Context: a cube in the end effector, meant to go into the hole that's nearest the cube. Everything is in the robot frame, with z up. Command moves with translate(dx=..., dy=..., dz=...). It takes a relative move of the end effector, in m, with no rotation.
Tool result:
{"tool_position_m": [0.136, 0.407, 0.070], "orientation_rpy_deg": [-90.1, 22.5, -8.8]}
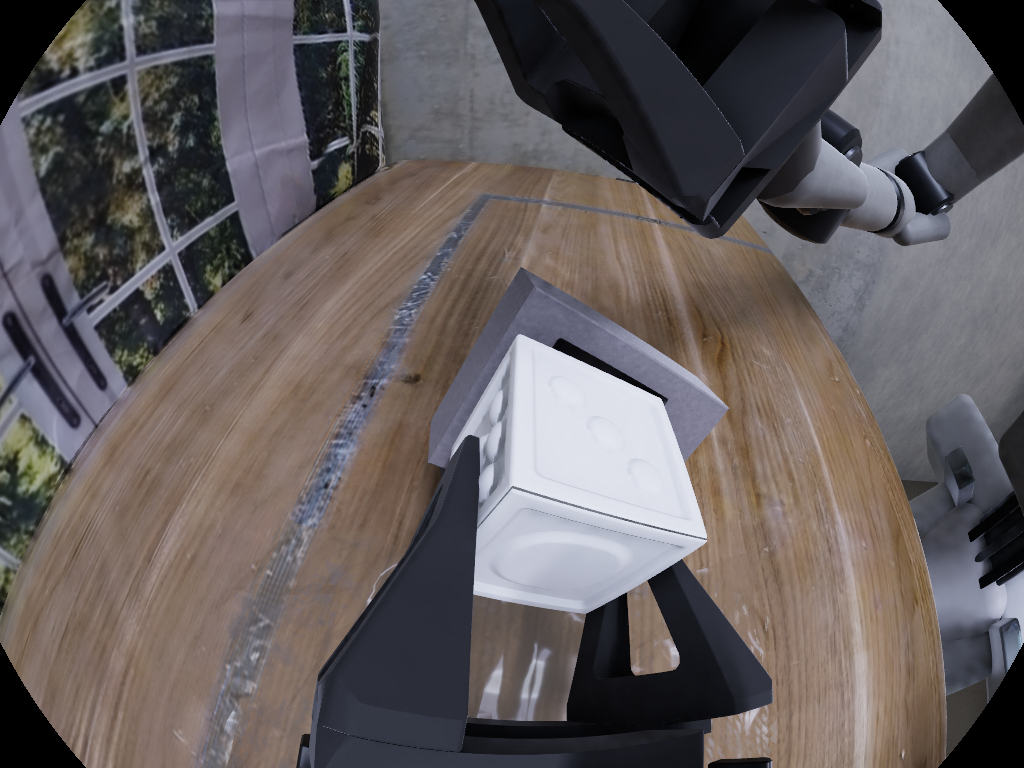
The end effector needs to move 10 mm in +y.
translate(dx=0.000, dy=0.010, dz=0.000)
